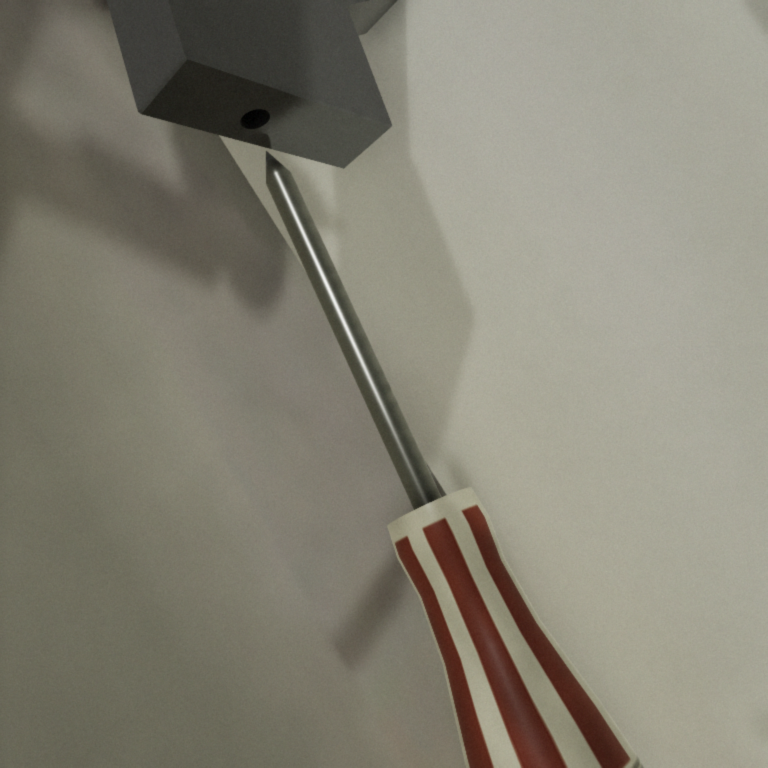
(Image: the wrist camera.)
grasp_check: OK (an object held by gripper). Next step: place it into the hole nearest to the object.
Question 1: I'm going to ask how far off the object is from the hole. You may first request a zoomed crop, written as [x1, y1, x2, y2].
[170, 80, 400, 310]
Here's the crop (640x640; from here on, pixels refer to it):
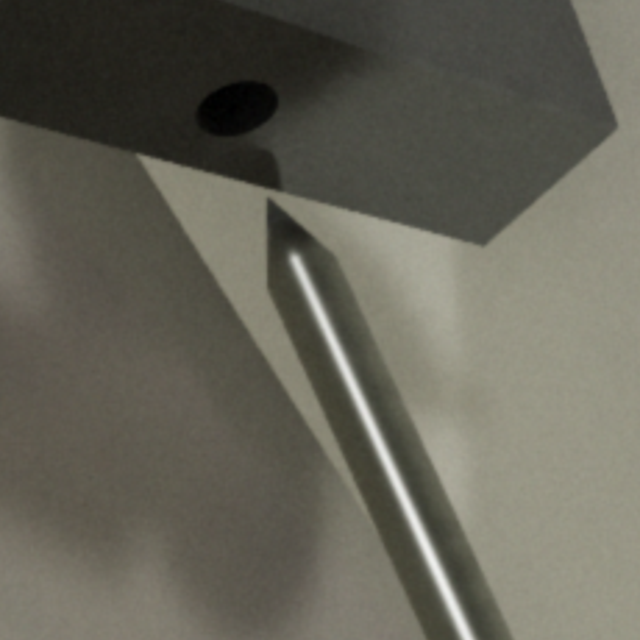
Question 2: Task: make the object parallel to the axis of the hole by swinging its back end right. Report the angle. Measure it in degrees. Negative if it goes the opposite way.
-6
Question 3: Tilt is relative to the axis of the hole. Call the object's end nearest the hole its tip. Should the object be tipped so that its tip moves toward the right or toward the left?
Its tip should move toward the right.
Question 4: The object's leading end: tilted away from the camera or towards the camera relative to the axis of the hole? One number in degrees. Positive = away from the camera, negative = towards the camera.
-4
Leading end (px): (266, 194)
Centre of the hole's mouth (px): (237, 109)
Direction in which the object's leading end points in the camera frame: [-0.41, -0.89, 0.22]
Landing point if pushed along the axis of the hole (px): (238, 110)
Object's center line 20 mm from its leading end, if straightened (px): (342, 429)
